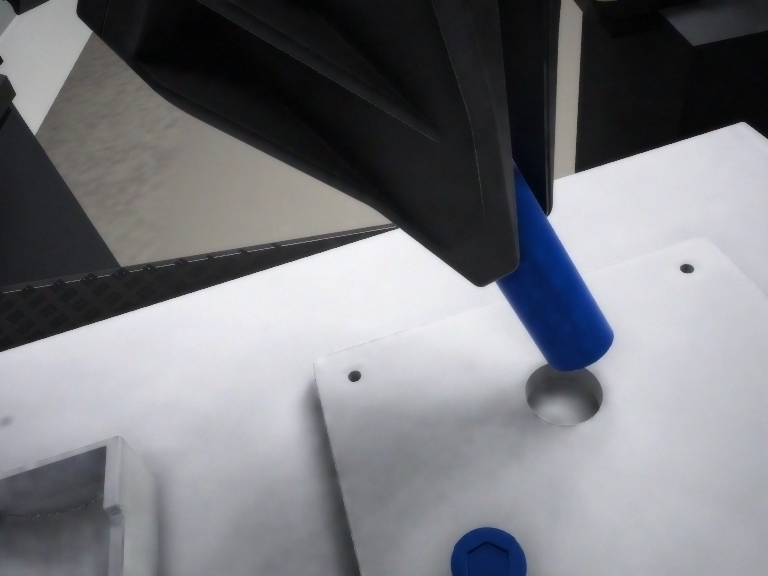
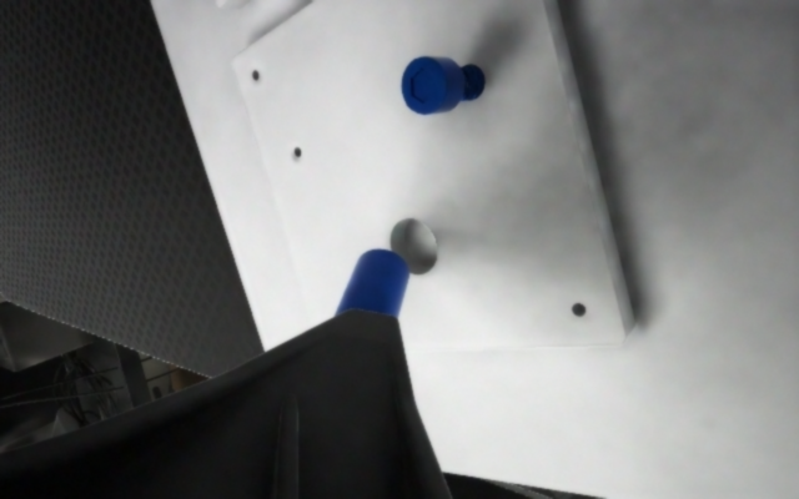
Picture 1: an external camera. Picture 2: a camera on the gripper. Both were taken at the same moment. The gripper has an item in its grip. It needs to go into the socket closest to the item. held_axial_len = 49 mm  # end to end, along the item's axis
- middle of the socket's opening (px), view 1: [563, 392]
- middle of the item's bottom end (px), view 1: [580, 347]
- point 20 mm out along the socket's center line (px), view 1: [566, 337]
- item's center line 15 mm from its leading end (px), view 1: [549, 297]
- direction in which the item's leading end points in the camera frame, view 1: [0.55, 0.75, 0.36]
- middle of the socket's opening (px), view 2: [412, 246]
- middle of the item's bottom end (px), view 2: [382, 270]
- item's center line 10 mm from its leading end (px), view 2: [375, 291]
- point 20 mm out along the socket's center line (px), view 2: [368, 266]
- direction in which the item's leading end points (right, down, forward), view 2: [0.18, -0.55, 0.82]
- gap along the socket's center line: 9 mm
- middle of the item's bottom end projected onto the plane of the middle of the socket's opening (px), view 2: [402, 261]
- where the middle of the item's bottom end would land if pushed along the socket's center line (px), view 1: [578, 371]

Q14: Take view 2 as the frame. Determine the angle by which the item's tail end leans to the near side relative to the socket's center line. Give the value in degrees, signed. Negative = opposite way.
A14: +16

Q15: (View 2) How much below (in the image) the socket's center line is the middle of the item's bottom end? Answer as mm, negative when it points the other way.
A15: +3

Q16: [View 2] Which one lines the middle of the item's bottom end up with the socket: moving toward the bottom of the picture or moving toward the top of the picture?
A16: up

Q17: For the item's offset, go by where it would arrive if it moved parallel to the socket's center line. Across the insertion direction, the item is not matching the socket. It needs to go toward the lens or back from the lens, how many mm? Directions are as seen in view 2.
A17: Toward the lens, 6 mm.

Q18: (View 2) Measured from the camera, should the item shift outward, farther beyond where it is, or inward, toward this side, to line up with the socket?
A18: Inward

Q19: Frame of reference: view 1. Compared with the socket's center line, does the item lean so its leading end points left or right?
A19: right

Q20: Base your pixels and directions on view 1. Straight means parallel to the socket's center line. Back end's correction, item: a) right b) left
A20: a
